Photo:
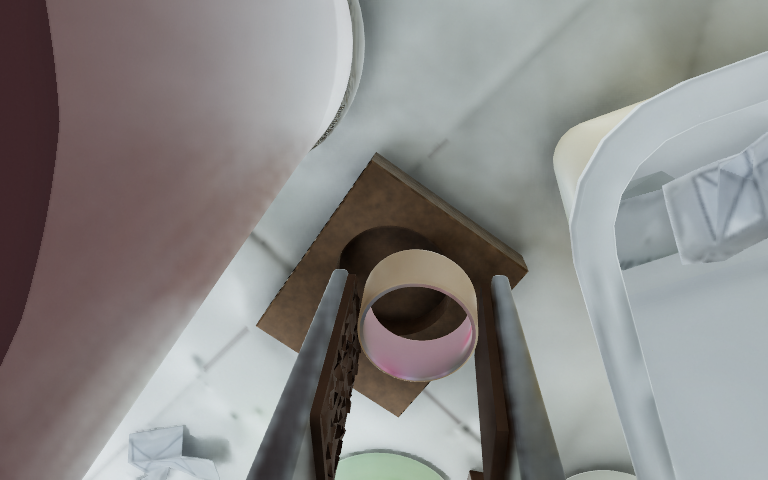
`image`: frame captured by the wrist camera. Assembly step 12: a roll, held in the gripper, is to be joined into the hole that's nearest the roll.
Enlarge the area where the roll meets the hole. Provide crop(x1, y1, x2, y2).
crop(260, 160, 550, 450)
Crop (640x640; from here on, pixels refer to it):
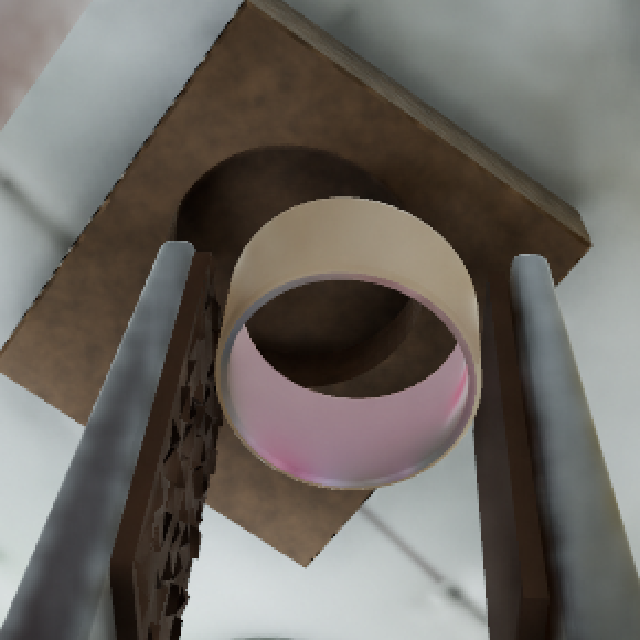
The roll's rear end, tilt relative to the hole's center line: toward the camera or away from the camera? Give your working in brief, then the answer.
If it were straight, the roll would be seen about 26° from end-on
It's seen about 32° from end-on
Its rear end leans 32 - 26 = 6° away from the camera, so its leading end points toward the camera
Answer: away
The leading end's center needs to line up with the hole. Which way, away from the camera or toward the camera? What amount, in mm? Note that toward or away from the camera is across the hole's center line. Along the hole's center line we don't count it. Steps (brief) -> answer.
Leading end at [353, 306], hole at [294, 270]
Gap along the axis ≈ 14.1 mm
Pushed straight in, it lands at [355, 262]
Its miss has a component of 15.0 px toward the camera
Scale that way ≈ 6.58 px/mm
Offset = 15.0 / 6.58 = 2.3 mm
Answer: 2.3 mm away
